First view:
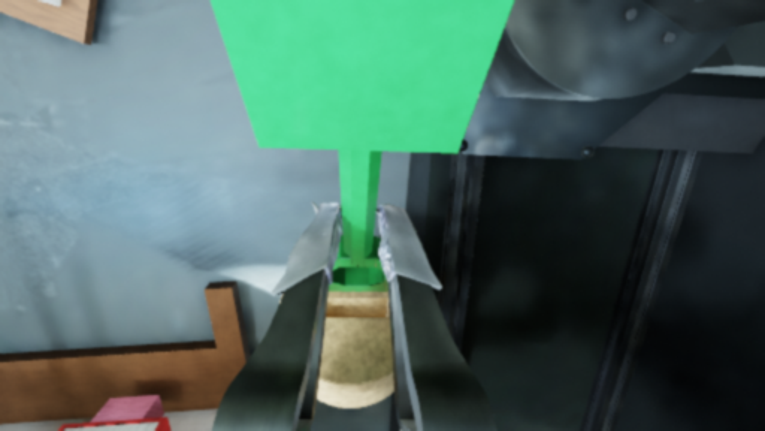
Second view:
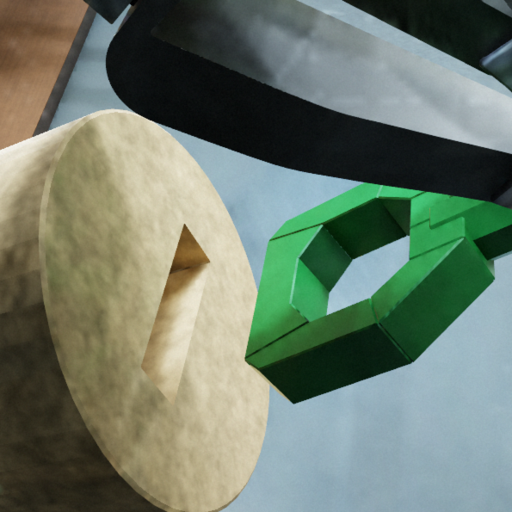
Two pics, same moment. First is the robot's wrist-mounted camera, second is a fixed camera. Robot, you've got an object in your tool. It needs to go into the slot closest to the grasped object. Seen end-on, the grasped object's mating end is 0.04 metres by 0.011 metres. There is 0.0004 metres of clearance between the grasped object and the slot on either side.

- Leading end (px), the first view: [357, 281]
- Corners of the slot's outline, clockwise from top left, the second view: [184, 222], [210, 261], [173, 406], [140, 367]
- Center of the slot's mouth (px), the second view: [179, 309]
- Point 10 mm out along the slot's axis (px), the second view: [222, 297]
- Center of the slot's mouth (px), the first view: [352, 307]
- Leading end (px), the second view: [273, 314]
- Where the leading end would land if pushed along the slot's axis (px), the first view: [357, 299]
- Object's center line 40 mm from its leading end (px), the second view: [462, 233]
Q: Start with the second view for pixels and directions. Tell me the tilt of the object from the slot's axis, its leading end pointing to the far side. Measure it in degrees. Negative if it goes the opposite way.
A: 7
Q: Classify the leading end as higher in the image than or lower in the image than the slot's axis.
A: Lower
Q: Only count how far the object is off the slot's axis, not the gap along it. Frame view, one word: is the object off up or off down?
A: down
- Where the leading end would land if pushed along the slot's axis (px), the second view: [189, 334]
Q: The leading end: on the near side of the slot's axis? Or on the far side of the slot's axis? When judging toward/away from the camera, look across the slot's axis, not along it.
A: Far side
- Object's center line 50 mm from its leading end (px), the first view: [358, 239]
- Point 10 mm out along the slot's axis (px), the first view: [352, 298]
